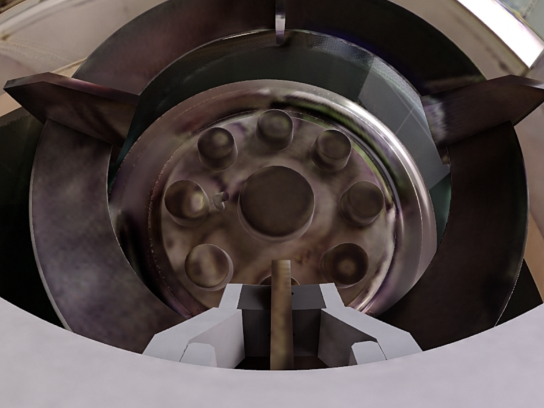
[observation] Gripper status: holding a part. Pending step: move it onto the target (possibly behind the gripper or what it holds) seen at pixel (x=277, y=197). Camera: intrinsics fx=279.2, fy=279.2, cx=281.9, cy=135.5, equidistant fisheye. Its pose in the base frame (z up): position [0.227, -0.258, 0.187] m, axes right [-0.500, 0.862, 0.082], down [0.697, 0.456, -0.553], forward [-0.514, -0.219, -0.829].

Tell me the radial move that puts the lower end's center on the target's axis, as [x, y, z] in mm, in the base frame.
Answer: [14.0, 7.7, 0.0]
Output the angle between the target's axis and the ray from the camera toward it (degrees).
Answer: 21
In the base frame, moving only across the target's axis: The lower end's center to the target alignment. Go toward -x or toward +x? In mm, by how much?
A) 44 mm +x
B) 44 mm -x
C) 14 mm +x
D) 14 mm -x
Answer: C
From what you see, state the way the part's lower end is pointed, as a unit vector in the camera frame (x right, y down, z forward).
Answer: [-0.02, 0.53, 0.85]
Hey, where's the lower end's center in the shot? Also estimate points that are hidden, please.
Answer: (279, 163)
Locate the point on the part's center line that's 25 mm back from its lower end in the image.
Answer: (279, 139)
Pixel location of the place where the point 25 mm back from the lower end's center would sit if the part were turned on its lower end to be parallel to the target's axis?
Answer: (283, 138)
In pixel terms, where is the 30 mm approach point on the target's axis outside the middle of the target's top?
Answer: (281, 173)
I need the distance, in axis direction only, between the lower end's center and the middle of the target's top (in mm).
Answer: 9
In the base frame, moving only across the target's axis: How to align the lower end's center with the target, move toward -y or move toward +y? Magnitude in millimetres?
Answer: 8 mm +y
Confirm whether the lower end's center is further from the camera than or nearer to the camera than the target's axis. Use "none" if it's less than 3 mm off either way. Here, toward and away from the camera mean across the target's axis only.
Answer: further
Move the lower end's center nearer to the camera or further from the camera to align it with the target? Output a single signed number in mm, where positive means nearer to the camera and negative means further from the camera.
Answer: 16
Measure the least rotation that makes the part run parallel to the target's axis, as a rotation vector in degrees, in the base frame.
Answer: [-3, -3, 0]
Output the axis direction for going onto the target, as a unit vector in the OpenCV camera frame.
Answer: [-0.08, 0.55, 0.83]
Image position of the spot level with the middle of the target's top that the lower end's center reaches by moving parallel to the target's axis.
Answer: (278, 171)
